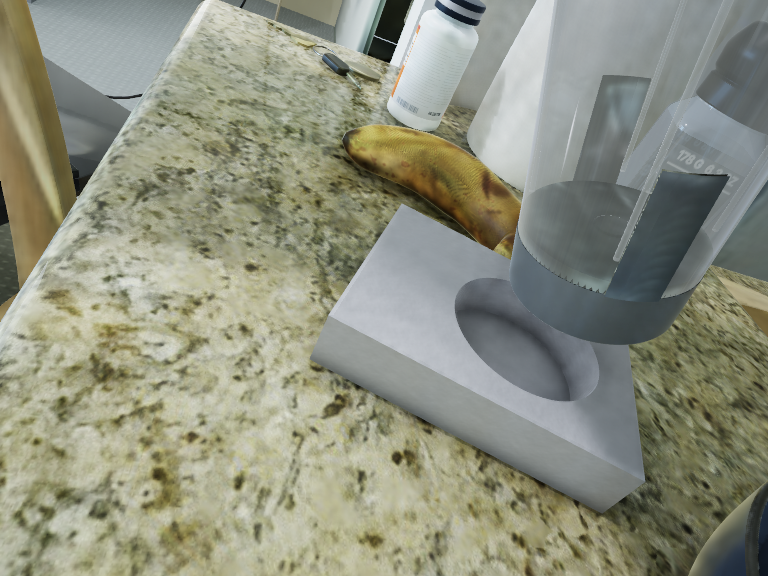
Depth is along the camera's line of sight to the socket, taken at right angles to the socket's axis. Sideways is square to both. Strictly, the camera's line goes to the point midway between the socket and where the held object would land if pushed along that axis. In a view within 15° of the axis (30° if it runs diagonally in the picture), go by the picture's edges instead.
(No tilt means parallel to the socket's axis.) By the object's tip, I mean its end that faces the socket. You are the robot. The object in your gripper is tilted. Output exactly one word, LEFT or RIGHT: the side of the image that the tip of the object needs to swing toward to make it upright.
LEFT

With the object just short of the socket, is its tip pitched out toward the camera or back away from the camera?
Back away from the camera

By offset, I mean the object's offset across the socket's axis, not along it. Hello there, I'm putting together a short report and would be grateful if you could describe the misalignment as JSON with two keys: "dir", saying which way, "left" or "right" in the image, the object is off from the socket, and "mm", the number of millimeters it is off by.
{"dir": "right", "mm": 8.2}
